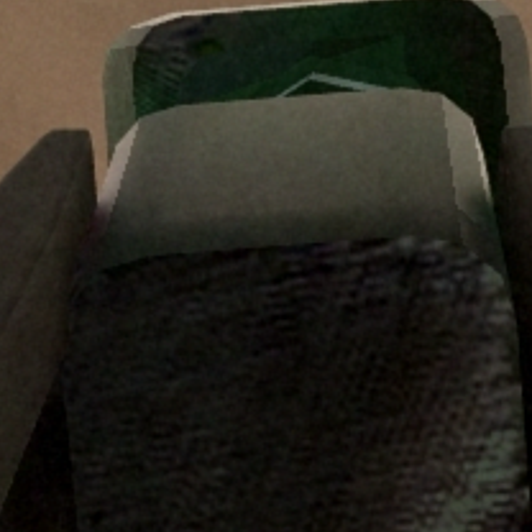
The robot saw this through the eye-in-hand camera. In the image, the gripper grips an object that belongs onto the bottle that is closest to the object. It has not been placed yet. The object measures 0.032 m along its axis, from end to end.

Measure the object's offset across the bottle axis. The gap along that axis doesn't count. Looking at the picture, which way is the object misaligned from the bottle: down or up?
Down
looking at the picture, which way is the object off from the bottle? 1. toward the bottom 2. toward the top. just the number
1
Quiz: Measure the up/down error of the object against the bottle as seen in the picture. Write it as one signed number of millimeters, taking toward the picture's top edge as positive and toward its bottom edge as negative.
-6 mm
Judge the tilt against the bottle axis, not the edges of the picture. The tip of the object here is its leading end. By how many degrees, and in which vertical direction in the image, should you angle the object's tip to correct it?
14° down
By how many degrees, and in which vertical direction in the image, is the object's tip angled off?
14° up
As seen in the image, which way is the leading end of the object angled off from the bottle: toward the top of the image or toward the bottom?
top
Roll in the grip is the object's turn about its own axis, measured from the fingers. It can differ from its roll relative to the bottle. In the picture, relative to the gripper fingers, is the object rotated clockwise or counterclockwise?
It's rotated counterclockwise.
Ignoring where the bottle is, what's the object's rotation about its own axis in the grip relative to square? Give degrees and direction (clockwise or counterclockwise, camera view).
5° counterclockwise
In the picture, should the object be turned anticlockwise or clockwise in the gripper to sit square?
clockwise
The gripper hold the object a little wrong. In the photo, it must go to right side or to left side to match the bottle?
Right side
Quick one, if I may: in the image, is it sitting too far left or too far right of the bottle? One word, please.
left
